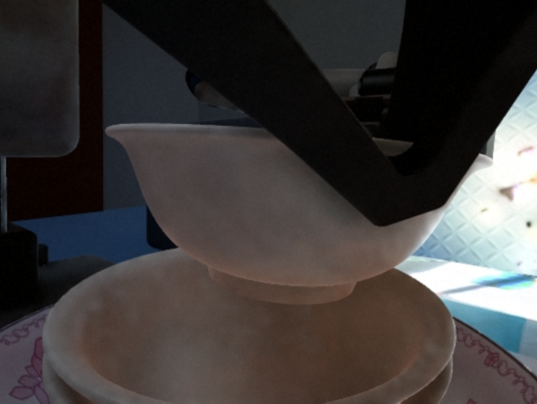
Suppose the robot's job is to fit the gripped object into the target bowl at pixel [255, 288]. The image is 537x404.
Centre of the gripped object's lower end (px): [280, 275]
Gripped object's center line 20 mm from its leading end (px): [286, 216]
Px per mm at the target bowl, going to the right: 3.1
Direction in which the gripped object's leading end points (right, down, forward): [-0.09, 1.00, 0.01]
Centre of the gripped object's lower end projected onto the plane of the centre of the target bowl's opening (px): [280, 281]
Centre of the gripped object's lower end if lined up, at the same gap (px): [255, 282]

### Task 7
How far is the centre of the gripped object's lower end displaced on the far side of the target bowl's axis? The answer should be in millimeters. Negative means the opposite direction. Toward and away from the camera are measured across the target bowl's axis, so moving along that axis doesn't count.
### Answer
+6.6

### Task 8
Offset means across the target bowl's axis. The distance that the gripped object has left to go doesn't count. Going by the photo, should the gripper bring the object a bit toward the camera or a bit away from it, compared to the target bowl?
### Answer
A bit toward the camera, 6.6 mm.

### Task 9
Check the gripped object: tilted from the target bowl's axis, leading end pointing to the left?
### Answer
Yes

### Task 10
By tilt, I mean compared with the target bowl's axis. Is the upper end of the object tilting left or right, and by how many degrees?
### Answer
Right, 4.4 degrees

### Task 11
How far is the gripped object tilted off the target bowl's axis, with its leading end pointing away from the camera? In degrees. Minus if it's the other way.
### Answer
-1.4
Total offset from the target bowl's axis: 10.7 mm
